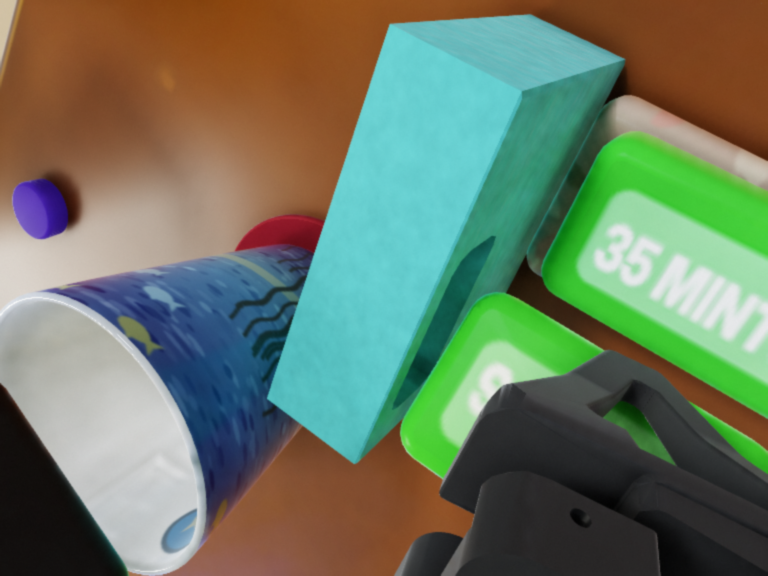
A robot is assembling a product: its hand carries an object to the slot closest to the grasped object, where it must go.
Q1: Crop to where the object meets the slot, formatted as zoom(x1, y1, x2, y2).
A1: zoom(220, 150, 560, 490)
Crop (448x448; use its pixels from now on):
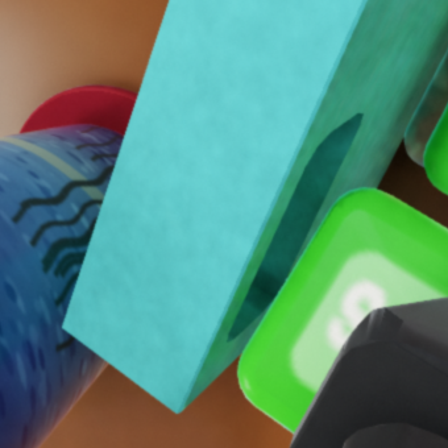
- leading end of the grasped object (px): [292, 278]
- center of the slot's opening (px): [293, 231]
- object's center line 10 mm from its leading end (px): [334, 306]
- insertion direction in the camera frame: [-0.80, -0.52, 0.30]
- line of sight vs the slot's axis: 78 degrees
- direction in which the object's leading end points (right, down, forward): [-0.80, -0.51, 0.30]
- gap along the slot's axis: 5.2 mm
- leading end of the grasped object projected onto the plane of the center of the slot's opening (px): [271, 264]
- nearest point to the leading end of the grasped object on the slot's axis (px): [314, 244]
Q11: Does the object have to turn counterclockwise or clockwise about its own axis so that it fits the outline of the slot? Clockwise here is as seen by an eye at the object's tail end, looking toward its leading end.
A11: counterclockwise
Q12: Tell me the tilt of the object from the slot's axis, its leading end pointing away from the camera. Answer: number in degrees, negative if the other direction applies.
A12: 0
